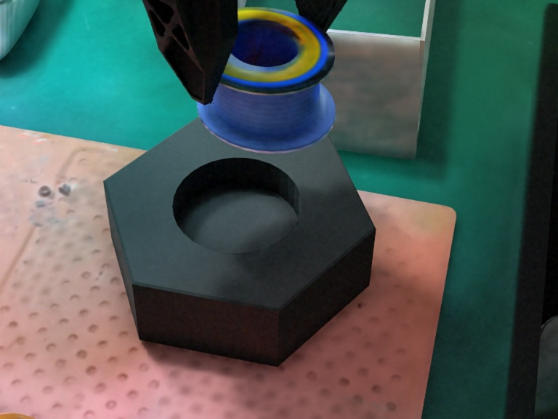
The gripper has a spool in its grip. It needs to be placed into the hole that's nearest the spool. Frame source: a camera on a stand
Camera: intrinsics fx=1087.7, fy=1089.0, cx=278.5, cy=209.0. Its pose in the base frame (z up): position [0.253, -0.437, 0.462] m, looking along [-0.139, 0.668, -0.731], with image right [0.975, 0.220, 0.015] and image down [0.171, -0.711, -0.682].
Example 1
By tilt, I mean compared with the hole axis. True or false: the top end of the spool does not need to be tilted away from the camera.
True

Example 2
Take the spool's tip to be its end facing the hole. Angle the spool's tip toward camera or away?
away

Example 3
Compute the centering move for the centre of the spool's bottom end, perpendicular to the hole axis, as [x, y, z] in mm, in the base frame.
[-9.7, -0.7, 0.0]

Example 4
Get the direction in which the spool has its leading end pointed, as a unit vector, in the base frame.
[-0.05, -0.11, -0.99]

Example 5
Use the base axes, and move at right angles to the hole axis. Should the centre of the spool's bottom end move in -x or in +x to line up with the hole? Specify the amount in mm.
-x, 9.7 mm

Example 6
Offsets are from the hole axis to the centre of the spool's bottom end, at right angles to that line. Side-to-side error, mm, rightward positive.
9.6 mm

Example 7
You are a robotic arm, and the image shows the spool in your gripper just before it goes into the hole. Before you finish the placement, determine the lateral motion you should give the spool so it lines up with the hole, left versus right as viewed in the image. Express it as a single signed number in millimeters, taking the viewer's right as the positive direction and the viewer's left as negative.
-9.6 mm

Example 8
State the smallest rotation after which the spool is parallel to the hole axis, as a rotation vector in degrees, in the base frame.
[6, -3, 0]

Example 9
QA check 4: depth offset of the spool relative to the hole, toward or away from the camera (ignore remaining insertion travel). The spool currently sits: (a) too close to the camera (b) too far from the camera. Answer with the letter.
a

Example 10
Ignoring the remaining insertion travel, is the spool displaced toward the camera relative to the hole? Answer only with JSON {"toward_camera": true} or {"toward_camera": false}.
{"toward_camera": true}

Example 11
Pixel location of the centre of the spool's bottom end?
(266, 108)

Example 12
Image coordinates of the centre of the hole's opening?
(237, 203)

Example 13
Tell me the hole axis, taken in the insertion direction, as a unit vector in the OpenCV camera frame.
[-0.02, 0.68, 0.73]

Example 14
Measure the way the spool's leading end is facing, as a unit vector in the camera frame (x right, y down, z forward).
[-0.09, 0.74, 0.66]

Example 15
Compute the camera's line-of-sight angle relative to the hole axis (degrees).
43 deg

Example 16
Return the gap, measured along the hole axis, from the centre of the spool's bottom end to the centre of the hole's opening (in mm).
43.8 mm

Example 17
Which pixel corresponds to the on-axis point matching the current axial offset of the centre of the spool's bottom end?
(235, 105)

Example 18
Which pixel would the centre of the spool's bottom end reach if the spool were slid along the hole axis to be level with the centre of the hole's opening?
(265, 206)
